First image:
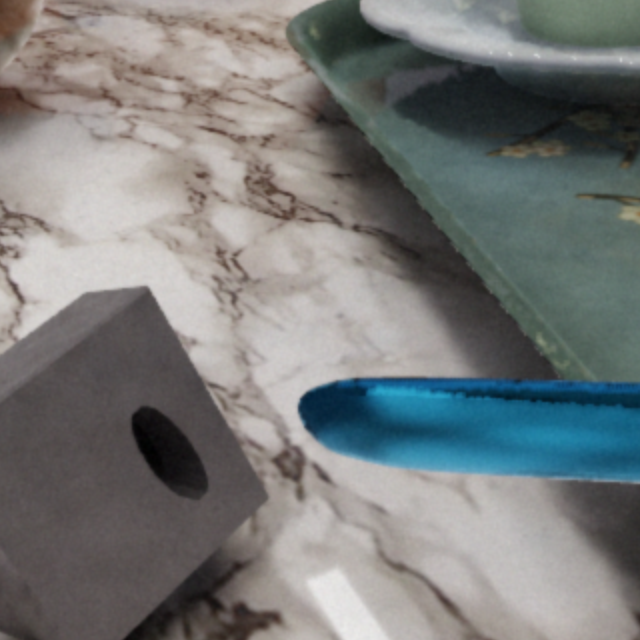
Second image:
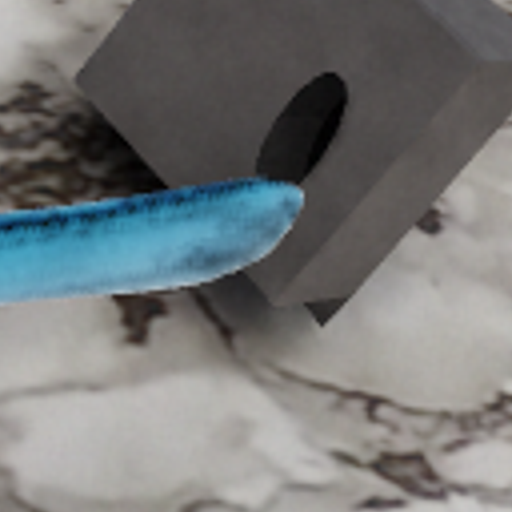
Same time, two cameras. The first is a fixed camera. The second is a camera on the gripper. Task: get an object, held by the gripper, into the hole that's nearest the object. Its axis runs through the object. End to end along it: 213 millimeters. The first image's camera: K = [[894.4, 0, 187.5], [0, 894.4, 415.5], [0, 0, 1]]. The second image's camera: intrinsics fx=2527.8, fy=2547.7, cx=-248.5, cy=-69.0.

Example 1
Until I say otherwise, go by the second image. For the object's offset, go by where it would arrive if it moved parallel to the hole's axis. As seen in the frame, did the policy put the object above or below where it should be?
Below
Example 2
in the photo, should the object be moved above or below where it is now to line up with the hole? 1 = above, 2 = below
1
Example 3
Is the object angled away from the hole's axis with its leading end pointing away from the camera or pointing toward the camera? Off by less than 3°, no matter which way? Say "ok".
ok
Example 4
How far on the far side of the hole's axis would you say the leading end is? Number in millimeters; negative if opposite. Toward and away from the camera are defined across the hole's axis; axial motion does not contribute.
-6
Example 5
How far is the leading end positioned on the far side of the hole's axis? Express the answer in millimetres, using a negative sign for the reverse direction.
-6
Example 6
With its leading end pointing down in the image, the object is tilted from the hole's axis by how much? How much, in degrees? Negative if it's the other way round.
-1
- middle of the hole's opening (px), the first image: (170, 454)
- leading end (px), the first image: (306, 421)
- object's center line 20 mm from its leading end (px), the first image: (447, 435)
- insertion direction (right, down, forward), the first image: [-0.54, -0.07, 0.84]
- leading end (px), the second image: (286, 222)
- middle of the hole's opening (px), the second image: (299, 136)
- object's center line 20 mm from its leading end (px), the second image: (174, 234)
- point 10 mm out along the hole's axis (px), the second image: (249, 138)
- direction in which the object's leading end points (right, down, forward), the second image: [0.64, 0.03, 0.76]
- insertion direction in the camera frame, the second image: [0.65, 0.04, 0.76]
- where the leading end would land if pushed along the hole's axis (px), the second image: (362, 215)
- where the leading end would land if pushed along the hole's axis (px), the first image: (229, 412)
